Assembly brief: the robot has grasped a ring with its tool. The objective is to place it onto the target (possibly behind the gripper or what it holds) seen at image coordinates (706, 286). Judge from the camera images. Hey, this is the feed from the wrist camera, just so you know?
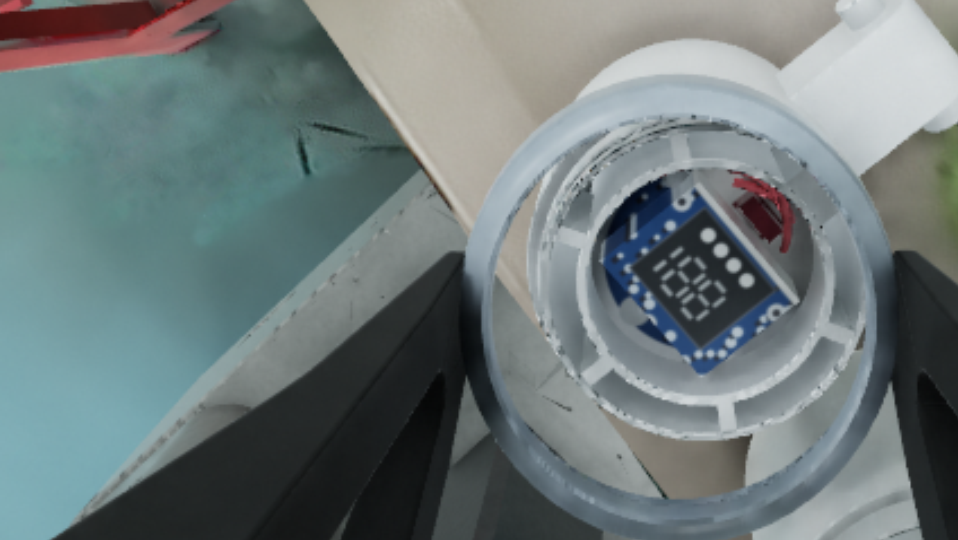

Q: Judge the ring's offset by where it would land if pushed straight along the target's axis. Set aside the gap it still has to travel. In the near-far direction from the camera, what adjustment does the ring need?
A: Move it farther from the camera.

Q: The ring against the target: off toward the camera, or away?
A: toward the camera

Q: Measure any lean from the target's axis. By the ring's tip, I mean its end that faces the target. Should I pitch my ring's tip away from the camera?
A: No.

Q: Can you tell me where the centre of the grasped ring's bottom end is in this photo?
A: (677, 285)

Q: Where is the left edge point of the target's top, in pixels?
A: (538, 306)

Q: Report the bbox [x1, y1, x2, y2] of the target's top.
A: [540, 124, 871, 441]

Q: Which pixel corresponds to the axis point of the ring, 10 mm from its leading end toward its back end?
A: (678, 309)

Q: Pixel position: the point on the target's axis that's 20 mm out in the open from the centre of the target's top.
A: (717, 365)

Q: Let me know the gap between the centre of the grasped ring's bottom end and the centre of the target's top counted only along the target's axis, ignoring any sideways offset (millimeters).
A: 8.8

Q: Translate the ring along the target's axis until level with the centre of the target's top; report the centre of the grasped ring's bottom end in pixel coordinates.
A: (675, 256)

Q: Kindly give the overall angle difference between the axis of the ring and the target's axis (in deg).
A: 12
